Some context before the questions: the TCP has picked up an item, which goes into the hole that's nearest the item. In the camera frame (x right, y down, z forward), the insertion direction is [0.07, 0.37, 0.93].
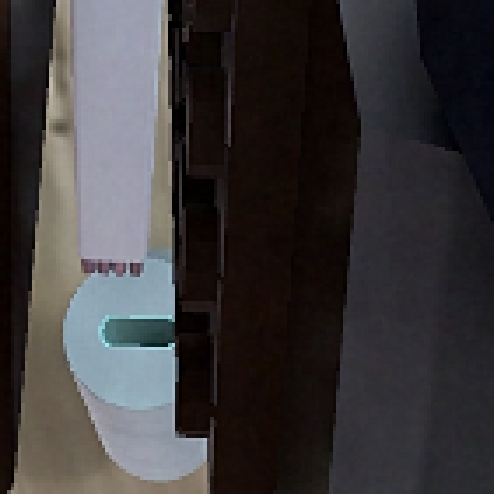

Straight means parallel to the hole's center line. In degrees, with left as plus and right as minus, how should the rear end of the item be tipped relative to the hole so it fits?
+4°

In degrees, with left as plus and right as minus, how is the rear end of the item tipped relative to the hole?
-4°

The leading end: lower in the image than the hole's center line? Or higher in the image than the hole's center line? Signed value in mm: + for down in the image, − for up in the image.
-2

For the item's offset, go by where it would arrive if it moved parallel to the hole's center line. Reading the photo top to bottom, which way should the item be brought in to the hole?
Toward the bottom

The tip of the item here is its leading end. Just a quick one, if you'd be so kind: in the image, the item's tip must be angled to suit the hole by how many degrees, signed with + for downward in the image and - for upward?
-6°

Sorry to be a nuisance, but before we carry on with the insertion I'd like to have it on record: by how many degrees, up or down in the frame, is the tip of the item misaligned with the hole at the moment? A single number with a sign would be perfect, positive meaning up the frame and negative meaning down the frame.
-6°
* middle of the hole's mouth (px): (139, 332)
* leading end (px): (111, 269)
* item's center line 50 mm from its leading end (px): (115, 34)
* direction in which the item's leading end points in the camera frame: [0.01, 0.47, 0.88]

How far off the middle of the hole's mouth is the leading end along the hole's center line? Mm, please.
Unclear from nearly end-on: roughly 9 to 31 mm. A look from the side would settle it.
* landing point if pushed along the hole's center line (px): (122, 310)
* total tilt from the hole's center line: 7°
